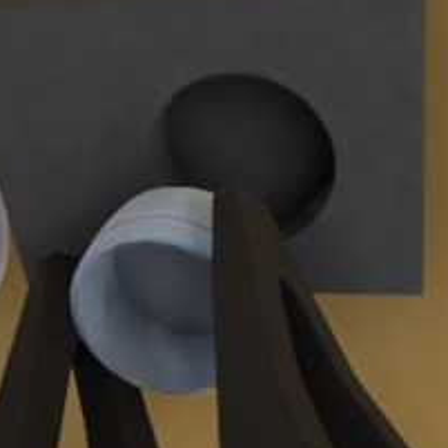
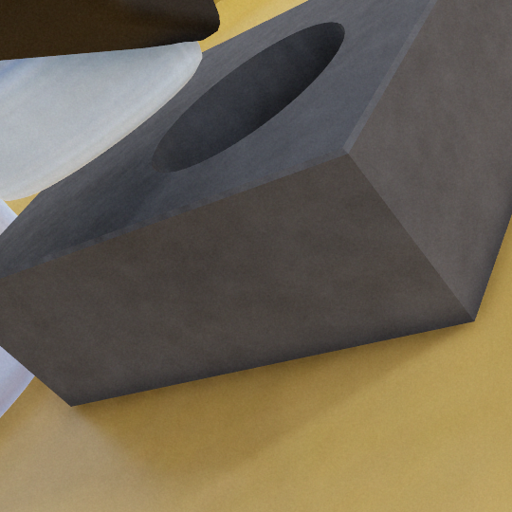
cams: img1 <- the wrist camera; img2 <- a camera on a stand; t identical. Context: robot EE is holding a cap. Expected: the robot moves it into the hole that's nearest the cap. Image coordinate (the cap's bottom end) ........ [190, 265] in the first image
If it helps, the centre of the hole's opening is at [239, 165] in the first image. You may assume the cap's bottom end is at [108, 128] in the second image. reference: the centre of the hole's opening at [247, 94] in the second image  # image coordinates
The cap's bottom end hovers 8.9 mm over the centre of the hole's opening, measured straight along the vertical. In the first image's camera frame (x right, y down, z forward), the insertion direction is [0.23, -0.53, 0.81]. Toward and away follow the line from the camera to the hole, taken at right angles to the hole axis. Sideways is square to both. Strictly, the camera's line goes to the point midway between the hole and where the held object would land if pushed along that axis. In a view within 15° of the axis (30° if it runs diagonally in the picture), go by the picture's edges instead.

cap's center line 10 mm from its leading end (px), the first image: [174, 293]
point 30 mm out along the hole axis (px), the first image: [200, 252]
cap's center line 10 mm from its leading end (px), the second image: [55, 66]
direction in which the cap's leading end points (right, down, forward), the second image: [0.51, 0.74, 0.44]
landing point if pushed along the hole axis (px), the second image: [152, 177]
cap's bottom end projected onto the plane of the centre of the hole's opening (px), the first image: [202, 240]

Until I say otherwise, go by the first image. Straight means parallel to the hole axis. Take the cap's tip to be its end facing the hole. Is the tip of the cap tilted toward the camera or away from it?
away

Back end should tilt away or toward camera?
away

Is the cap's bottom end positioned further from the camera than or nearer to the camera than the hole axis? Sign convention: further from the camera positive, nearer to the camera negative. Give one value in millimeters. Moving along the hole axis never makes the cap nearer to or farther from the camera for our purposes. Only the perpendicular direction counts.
18.2

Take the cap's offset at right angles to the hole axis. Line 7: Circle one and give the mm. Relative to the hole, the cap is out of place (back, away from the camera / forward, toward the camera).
Back, away from the camera, 18.2 mm
